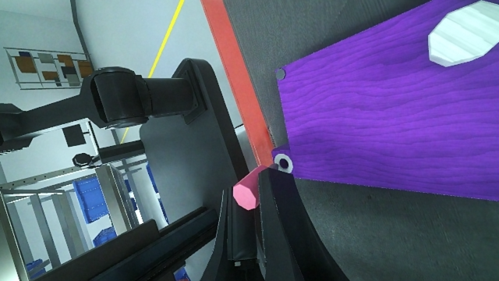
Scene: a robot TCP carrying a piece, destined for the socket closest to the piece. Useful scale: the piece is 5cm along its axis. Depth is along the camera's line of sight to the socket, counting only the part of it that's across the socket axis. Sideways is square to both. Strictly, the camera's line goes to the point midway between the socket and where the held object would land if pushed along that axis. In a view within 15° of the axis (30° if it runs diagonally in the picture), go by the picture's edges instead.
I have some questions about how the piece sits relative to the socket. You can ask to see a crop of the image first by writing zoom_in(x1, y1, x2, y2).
zoom_in(240, 110, 340, 210)
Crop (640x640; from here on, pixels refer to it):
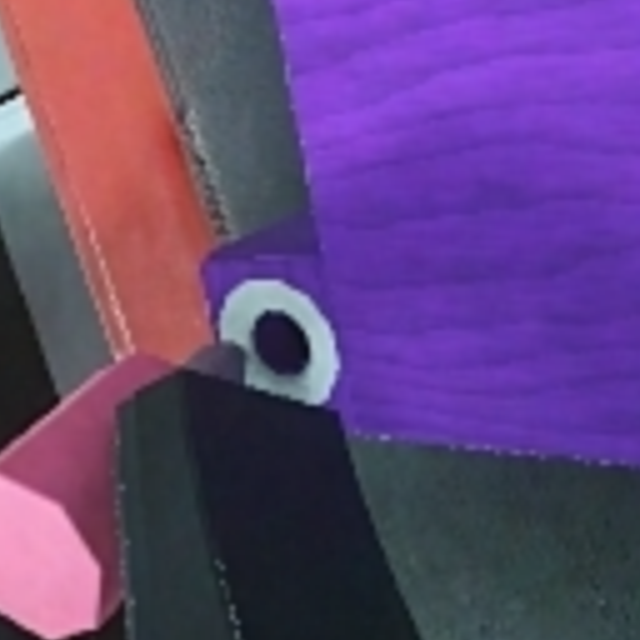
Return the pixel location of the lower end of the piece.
(234, 354)
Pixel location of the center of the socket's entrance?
(275, 346)
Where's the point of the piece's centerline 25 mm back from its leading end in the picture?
(143, 442)
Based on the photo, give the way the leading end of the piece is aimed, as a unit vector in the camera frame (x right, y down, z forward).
[0.56, -0.32, 0.76]
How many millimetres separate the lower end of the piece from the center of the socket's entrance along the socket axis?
4 mm
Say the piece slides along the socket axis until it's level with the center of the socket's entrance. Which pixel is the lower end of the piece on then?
(249, 346)
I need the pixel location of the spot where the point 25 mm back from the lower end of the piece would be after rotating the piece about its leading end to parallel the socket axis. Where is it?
(115, 422)
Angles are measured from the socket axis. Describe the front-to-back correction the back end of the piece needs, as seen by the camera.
Leaning away from the camera
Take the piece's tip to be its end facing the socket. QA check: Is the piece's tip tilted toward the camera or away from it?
The tip is tilted 5° away from the camera.
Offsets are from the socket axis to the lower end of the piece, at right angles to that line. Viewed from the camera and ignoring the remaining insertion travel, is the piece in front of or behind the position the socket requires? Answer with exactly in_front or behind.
behind
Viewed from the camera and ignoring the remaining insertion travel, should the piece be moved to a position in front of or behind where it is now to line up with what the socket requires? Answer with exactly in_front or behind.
in_front
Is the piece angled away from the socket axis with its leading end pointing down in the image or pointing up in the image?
Up
